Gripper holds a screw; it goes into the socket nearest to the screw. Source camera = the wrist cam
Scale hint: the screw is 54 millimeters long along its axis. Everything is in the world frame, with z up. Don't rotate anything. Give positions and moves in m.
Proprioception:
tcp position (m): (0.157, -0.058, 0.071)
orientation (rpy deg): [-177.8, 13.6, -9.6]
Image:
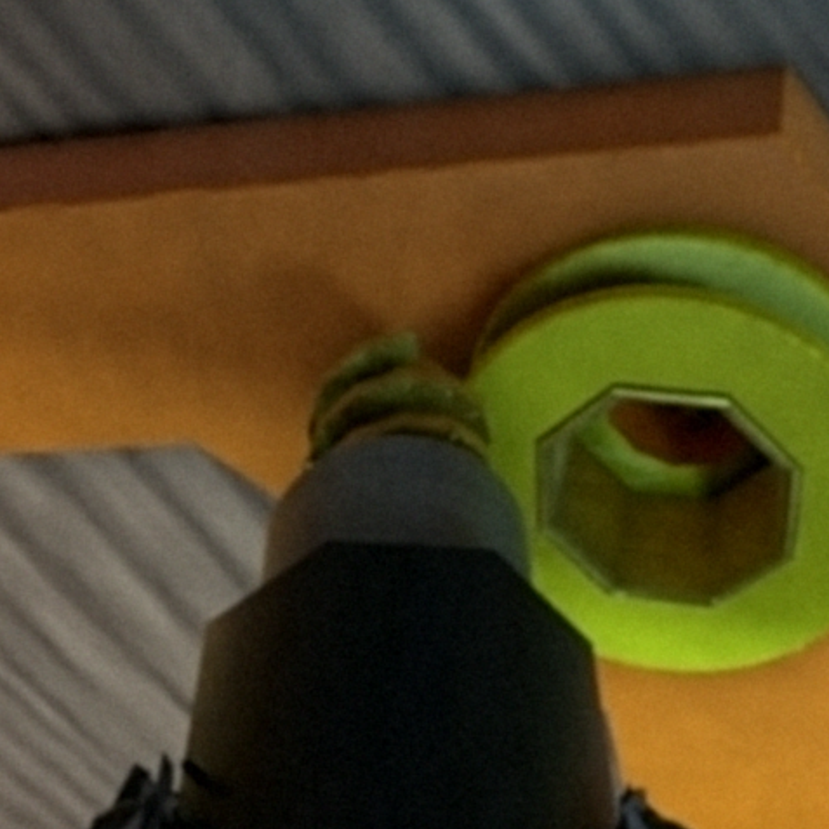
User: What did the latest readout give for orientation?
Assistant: [-177.8, 13.6, -9.6]
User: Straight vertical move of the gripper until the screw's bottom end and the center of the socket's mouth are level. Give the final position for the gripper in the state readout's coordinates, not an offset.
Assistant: (0.157, -0.058, 0.066)
